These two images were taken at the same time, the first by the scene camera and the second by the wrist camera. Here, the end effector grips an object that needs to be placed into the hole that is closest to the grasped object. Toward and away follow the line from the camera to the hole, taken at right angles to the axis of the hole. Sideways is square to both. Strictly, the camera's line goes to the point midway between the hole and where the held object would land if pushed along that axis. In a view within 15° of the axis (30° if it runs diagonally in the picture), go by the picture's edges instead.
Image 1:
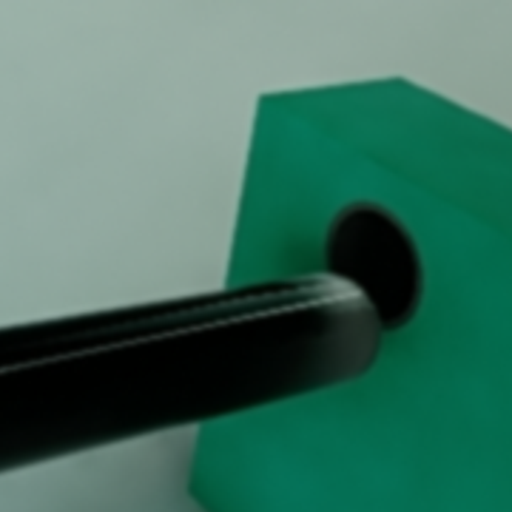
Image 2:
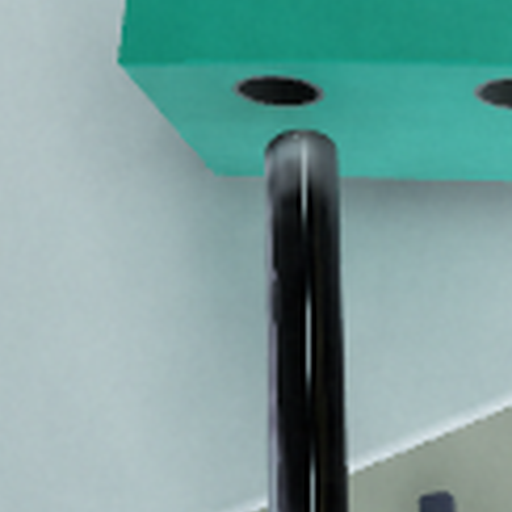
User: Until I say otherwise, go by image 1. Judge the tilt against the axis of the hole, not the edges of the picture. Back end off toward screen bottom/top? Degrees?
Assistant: Toward screen top, 2°
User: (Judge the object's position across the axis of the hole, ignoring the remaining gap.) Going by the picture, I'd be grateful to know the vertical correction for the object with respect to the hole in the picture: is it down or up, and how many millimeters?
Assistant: Up, 5.1 mm
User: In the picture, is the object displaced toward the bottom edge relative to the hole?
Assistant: Yes
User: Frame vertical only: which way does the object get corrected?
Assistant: Toward the top
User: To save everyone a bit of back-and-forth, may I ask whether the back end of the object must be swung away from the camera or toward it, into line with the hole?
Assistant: Away
